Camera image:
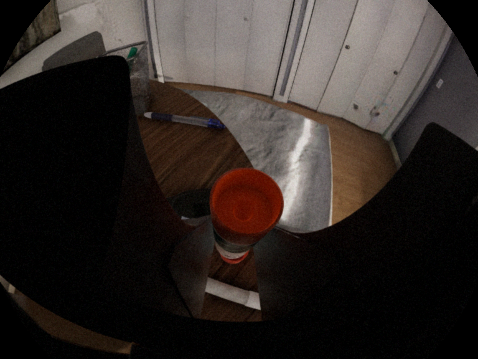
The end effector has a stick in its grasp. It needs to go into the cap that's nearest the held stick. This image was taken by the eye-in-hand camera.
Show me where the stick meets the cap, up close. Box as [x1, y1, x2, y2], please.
[180, 200, 280, 300]
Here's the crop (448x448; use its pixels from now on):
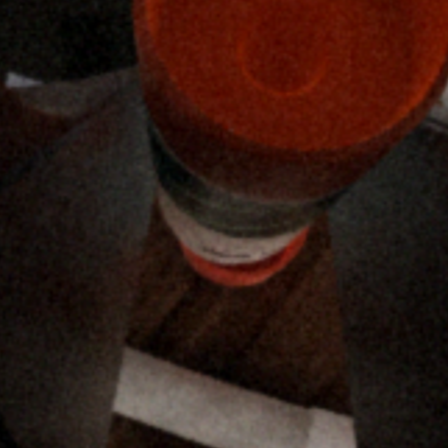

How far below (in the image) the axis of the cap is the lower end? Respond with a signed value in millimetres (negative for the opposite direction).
-1

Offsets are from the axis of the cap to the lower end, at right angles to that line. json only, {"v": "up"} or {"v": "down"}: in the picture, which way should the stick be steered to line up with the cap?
{"v": "down"}

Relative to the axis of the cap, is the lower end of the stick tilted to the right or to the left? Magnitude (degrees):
1 degree left

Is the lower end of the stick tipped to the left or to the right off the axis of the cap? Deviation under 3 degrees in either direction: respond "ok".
ok

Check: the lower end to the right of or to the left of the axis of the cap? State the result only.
Left

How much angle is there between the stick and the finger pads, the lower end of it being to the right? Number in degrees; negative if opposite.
0

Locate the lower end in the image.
[229, 203]

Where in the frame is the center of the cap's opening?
[242, 211]

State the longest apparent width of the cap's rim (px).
125

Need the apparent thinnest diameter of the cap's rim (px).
118

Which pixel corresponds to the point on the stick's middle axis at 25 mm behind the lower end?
[238, 178]

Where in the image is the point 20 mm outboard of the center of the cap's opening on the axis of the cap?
[249, 193]

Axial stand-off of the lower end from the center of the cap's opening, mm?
Can't tell exactly from nearly end-on: probably 0 to 8 mm. A look from the side would settle it.

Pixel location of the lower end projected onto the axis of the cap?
[243, 208]

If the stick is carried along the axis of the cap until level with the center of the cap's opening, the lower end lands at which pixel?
[228, 206]

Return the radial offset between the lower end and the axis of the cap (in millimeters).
3
